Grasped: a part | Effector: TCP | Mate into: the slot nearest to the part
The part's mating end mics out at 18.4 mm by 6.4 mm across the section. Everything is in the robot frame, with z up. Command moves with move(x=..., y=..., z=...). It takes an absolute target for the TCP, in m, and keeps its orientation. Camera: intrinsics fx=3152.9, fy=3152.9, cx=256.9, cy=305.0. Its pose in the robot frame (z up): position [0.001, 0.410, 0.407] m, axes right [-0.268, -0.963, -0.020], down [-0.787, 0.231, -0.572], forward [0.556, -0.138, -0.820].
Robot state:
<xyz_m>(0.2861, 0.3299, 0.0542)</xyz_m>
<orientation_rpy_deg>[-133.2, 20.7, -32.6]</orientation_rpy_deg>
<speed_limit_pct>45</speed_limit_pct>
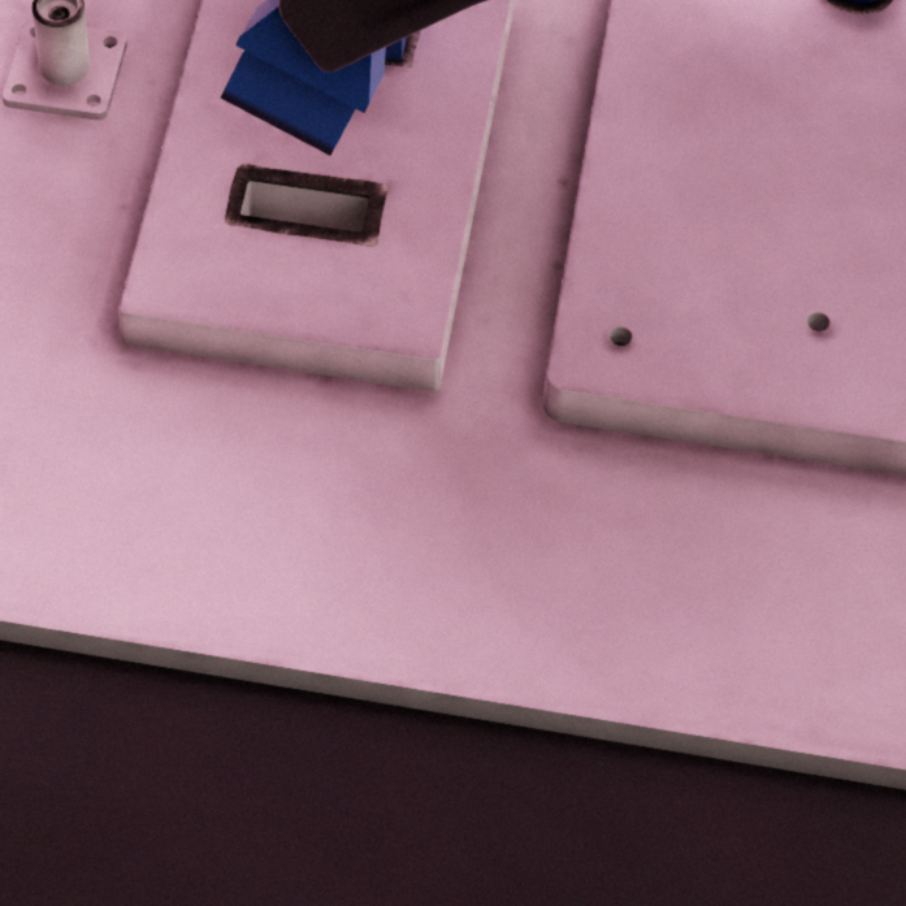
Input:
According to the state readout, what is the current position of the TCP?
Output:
(0.2861, 0.3299, 0.0542)
